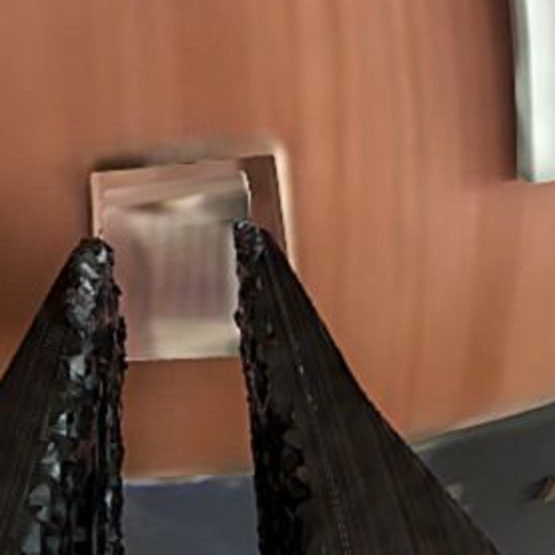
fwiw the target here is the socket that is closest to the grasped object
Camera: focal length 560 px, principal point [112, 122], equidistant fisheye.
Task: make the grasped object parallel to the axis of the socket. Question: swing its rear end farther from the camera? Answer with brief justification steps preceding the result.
Leading end at [177, 263]
10 mm back along its center line: [177, 306]
If it were straight, that would be at [177, 289]
The difference has a component of 18.5 px farther from the camera
At about 6.14 px/mm, that's 18.5 / 6.14 = 3.0 mm
Its rear end leans asin(3.0 / 10) = 17° that way, so its leading end points closer to the camera
Final answer: no
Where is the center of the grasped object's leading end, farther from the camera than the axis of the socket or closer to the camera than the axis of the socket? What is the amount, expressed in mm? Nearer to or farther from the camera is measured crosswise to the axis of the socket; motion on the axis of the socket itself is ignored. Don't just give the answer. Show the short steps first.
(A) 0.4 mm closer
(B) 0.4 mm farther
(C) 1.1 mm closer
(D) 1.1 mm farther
Leading end at [177, 263], socket at [188, 244]
Gap along the axis ≈ 11.5 mm
Pushed straight in, it lands at [176, 240]
Its miss has a component of 5.5 px closer to the camera
Scale that way ≈ 5.18 px/mm
Offset = 5.5 / 5.18 = 1.1 mm
Final answer: C
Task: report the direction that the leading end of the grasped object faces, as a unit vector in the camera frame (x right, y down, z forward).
[0.09, -0.42, 0.90]
